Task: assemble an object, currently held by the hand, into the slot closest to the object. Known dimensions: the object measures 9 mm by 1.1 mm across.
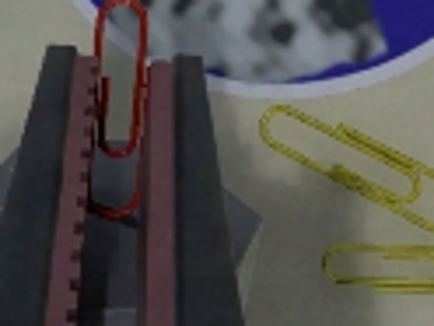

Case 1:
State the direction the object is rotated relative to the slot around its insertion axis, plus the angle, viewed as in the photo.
counterclockwise, 22°

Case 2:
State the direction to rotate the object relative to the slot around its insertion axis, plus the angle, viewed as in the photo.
clockwise, 22°

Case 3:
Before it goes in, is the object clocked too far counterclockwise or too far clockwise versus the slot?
counterclockwise

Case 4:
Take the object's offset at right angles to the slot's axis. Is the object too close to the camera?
Yes.

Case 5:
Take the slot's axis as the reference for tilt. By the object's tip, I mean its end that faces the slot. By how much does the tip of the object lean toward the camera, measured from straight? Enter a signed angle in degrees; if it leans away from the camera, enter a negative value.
9°

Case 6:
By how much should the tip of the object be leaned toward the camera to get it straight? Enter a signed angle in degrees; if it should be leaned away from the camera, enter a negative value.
-9°

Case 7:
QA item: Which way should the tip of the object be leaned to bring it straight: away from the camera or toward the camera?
The tip should be leaned 9° away from the camera.

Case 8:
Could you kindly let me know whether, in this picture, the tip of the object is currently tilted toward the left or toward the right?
The tip is tilted toward the right.

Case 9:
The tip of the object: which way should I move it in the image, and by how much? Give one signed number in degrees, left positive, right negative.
4°
